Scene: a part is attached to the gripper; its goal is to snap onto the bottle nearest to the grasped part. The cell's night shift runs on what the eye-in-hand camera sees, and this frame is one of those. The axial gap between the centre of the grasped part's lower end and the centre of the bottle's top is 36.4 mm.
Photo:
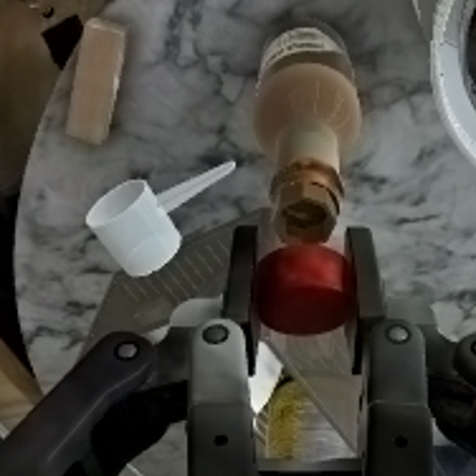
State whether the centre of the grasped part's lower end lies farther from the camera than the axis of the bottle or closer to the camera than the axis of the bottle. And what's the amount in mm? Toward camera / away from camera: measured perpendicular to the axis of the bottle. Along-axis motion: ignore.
Closer, 9.4 mm
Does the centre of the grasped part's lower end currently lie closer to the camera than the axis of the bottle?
Yes
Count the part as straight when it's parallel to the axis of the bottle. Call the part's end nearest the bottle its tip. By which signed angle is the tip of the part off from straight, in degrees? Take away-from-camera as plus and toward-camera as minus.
-13°
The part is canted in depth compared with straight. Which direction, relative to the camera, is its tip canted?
Toward the camera
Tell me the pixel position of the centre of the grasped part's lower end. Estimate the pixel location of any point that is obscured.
(302, 272)
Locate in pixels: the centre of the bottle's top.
(303, 223)
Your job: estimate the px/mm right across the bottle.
3.1
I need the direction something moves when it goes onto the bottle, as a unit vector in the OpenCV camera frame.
[0.04, -0.58, 0.82]
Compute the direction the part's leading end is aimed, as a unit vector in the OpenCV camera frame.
[0.04, -0.75, 0.66]
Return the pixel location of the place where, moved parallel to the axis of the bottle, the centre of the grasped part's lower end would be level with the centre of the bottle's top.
(303, 199)
